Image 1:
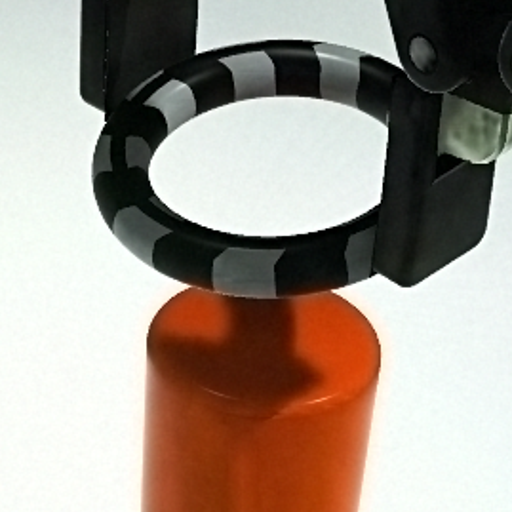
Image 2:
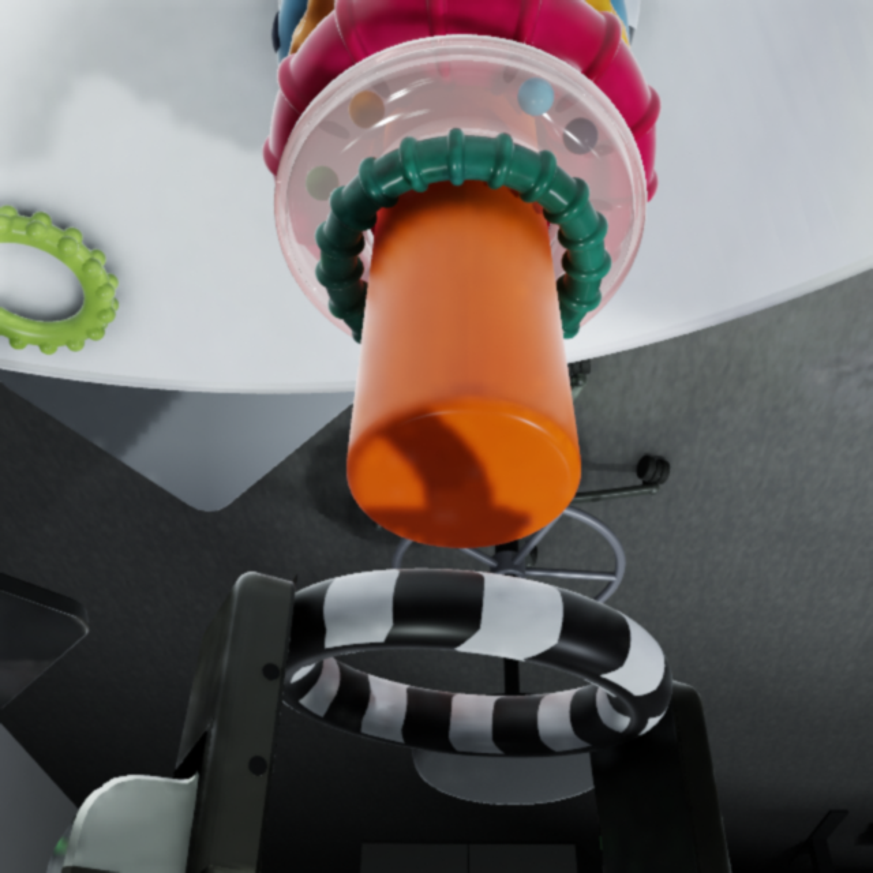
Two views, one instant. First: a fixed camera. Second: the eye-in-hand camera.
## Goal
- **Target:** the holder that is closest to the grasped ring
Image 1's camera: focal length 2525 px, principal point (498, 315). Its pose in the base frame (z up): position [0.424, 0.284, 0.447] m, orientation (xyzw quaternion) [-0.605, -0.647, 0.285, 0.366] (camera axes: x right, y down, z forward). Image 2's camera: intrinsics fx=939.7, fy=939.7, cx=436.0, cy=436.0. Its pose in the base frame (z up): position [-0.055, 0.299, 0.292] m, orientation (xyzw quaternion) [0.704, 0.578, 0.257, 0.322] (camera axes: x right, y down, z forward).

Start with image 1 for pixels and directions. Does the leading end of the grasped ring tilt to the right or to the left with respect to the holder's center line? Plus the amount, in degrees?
7° right
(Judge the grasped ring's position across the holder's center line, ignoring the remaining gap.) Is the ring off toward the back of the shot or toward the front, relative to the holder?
Toward the back
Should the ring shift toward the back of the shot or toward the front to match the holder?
Toward the front
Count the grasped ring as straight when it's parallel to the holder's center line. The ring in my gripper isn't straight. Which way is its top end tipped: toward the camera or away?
Toward the camera.
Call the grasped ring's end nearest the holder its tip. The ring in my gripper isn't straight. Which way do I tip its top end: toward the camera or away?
Away from the camera.
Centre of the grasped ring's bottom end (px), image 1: (278, 186)
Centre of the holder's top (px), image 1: (265, 332)
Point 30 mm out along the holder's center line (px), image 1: (279, 185)
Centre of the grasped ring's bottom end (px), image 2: (462, 641)
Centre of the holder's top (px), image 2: (463, 489)
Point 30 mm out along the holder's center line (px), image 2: (464, 647)
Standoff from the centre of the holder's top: 29 mm
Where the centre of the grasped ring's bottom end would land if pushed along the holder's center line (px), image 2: (461, 487)
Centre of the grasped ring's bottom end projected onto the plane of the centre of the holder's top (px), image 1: (264, 329)
